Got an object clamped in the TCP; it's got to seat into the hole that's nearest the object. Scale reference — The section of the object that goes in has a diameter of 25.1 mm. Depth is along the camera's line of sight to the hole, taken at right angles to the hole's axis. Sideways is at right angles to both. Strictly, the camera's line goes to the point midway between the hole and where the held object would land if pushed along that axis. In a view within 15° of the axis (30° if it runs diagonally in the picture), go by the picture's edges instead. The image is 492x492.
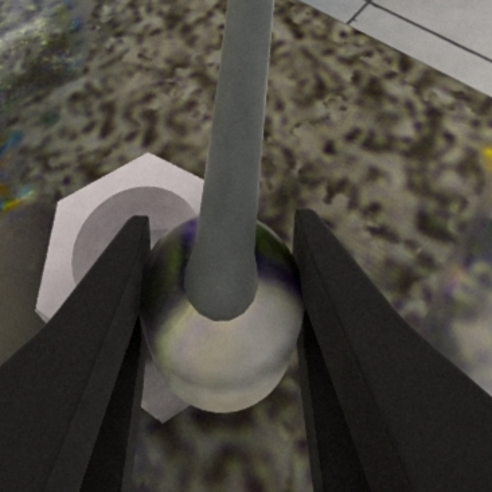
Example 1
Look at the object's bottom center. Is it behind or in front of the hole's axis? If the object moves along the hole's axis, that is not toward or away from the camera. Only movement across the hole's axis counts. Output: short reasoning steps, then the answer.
Bottom at (220, 325), hole at (137, 248)
Gap along the axis ≈ 3.3 mm
Pushed straight in, it lands at (223, 331)
Its miss has a component of 115.3 px toward the viewer
Scale that way ≈ 5.36 px/mm
Offset = 115.3 / 5.36 = 21.5 mm
Answer: in front

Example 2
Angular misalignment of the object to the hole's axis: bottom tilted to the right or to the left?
left

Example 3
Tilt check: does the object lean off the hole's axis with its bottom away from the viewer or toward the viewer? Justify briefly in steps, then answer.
Bottom at (220, 325)
50 mm back along its center line: (222, 205)
If it were straight, that would be at (161, 177)
The difference has a component of 51.4 px toward the viewer
At about 7.79 px/mm, that's 51.4 / 7.79 = 6.6 mm
Its upper end leans asin(6.6 / 50) = 8° that way, so its bottom points away from the viewer
Answer: away
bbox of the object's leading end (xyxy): [147, 250, 294, 412]
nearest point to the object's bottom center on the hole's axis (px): (133, 241)
